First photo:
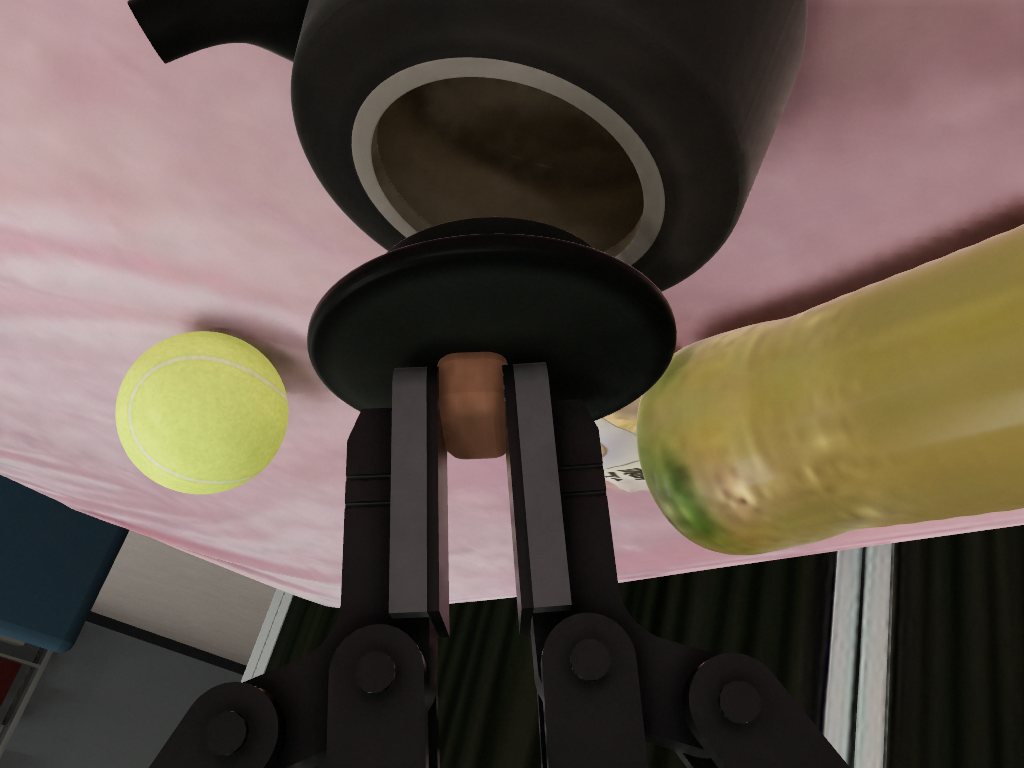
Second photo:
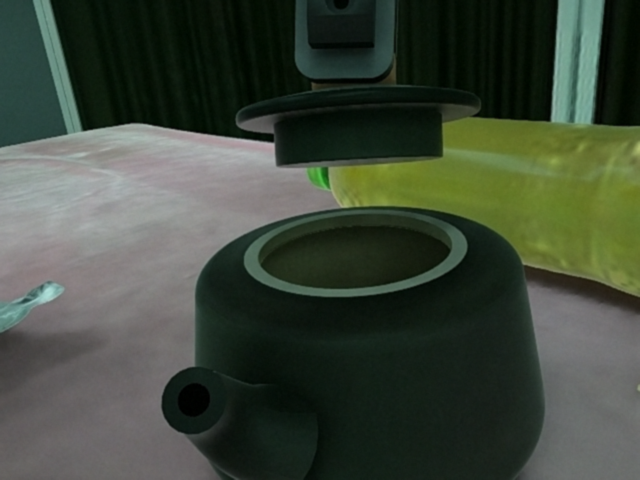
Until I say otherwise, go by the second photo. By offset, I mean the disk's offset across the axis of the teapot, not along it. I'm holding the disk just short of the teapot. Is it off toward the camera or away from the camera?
It's off away from the camera.

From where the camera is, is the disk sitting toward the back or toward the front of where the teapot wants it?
back

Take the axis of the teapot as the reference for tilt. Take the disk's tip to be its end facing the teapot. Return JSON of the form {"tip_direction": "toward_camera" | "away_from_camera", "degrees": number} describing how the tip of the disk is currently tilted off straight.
{"tip_direction": "toward_camera", "degrees": 16}

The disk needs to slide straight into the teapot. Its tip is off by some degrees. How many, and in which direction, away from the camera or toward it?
16 degrees, toward the camera.

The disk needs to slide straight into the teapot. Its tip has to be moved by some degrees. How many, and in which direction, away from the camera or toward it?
16 degrees, away from the camera.

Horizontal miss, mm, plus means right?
3 mm

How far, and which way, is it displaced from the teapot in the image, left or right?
3 mm right

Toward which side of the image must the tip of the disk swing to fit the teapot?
Right

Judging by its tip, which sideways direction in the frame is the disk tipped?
Left
